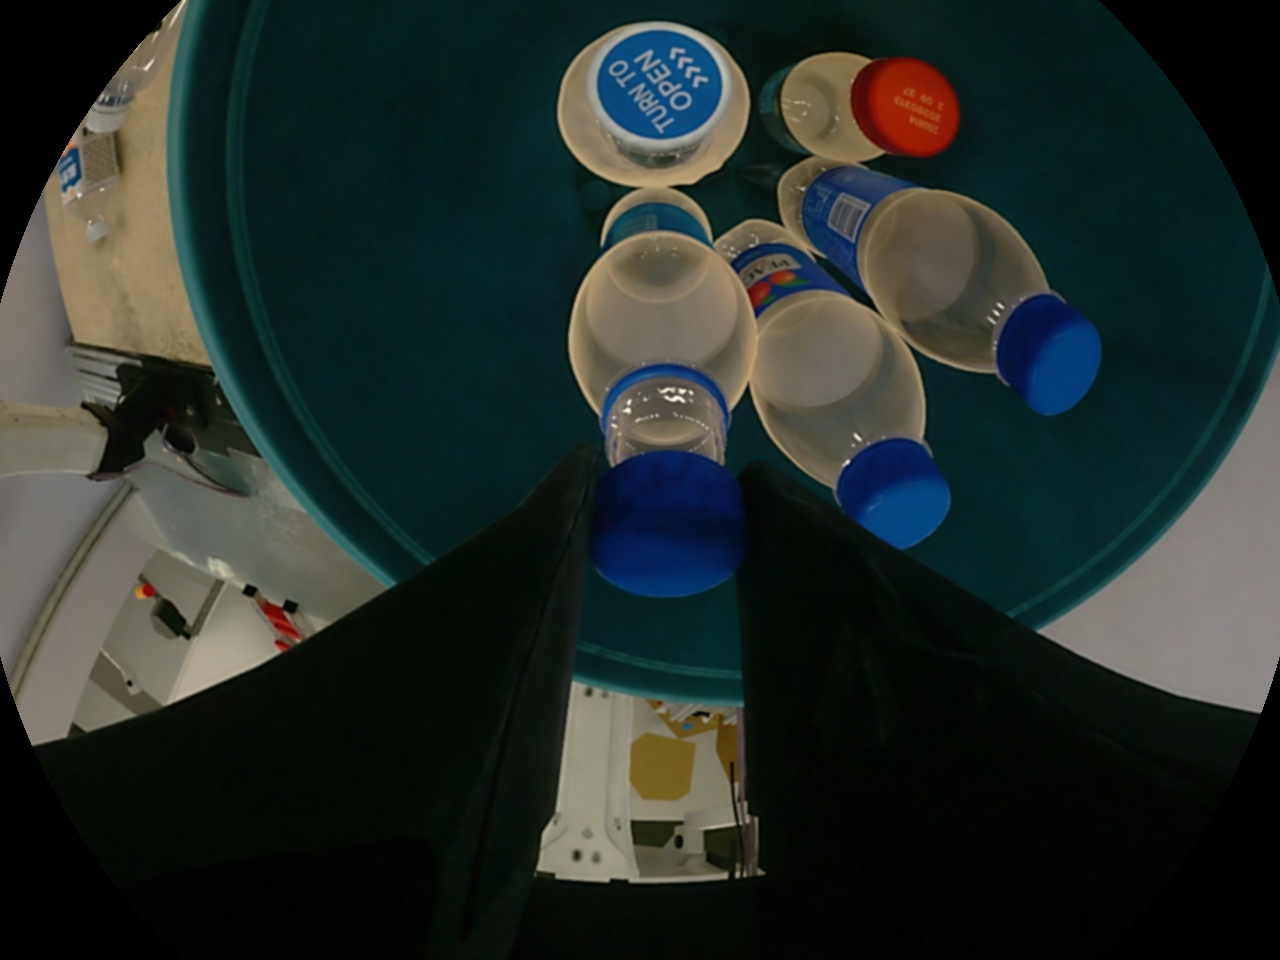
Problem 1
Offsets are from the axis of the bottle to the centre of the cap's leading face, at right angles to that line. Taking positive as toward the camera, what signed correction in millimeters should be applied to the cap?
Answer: +2.1 mm
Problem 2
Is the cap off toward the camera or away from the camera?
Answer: away from the camera
